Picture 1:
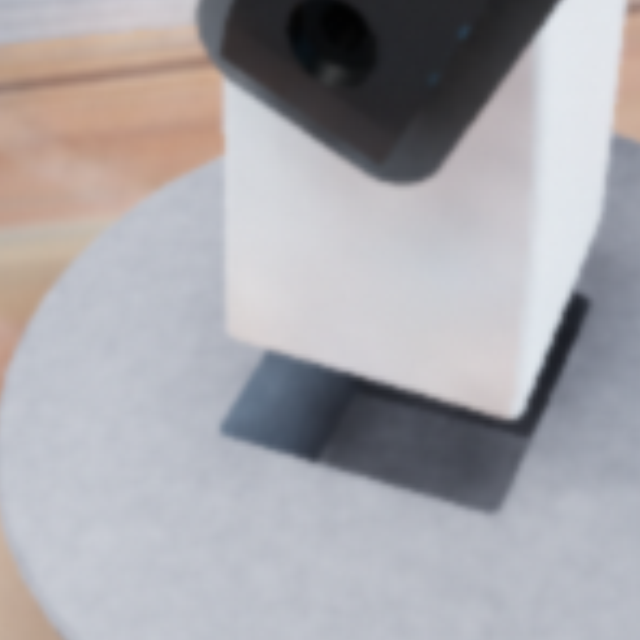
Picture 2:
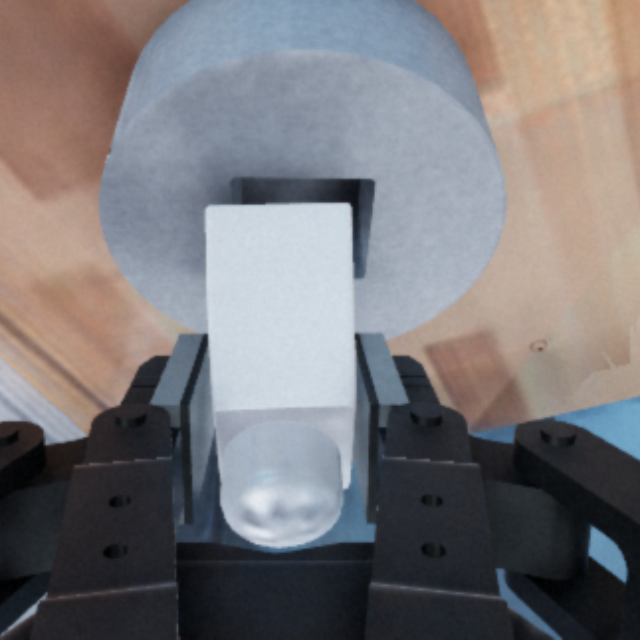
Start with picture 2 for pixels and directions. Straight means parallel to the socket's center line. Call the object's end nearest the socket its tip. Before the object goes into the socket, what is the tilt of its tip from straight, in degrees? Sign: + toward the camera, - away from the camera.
-5°
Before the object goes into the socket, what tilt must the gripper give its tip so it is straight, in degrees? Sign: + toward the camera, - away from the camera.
+5°
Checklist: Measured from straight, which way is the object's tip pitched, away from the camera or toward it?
The tip is pitched 5° away from the camera.
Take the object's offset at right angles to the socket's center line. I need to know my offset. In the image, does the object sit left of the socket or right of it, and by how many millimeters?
Left of it, 5.4 mm
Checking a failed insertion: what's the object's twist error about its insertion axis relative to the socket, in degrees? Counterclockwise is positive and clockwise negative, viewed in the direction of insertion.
2°
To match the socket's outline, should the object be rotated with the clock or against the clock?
with
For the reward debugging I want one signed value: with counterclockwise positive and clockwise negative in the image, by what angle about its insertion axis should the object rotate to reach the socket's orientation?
-2°
